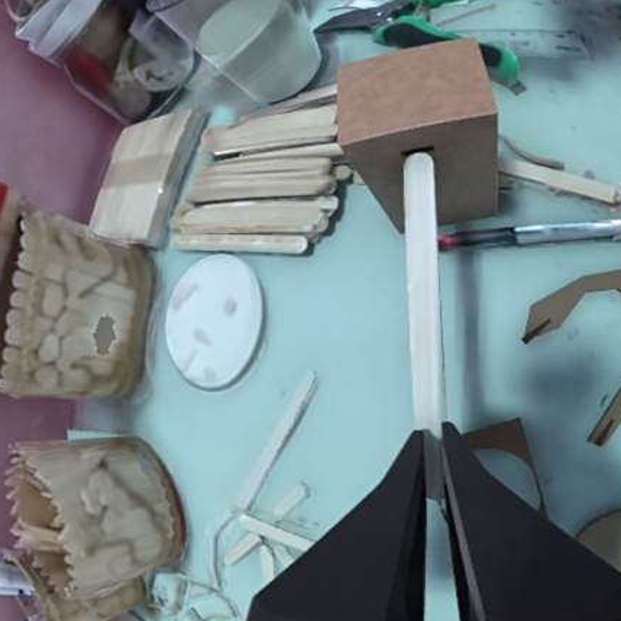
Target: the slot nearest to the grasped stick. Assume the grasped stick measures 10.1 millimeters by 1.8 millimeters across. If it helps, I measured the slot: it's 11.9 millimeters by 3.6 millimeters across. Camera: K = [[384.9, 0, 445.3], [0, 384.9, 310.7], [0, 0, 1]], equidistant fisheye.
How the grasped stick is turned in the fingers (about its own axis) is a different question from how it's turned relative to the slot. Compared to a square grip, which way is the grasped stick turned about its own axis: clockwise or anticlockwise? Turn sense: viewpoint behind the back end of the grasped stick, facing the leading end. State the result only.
anticlockwise
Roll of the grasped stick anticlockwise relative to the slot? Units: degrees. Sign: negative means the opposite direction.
+6
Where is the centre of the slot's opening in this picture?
(417, 151)
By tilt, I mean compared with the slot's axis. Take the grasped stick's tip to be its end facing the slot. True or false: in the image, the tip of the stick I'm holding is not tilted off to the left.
True
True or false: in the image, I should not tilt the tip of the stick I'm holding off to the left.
False
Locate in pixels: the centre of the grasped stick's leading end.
(418, 154)
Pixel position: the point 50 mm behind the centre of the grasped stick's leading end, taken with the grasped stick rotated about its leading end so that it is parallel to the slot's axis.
(438, 295)
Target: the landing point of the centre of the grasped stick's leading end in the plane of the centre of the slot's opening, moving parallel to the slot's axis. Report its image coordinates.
(417, 151)
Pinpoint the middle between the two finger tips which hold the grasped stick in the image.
(433, 441)
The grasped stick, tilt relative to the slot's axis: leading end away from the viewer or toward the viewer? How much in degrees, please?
toward, 2°
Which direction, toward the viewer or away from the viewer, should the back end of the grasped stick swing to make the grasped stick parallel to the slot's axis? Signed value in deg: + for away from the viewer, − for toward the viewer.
-2
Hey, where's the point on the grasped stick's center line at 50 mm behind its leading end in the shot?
(423, 297)
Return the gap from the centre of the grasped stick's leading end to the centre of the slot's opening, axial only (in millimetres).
1.1 mm
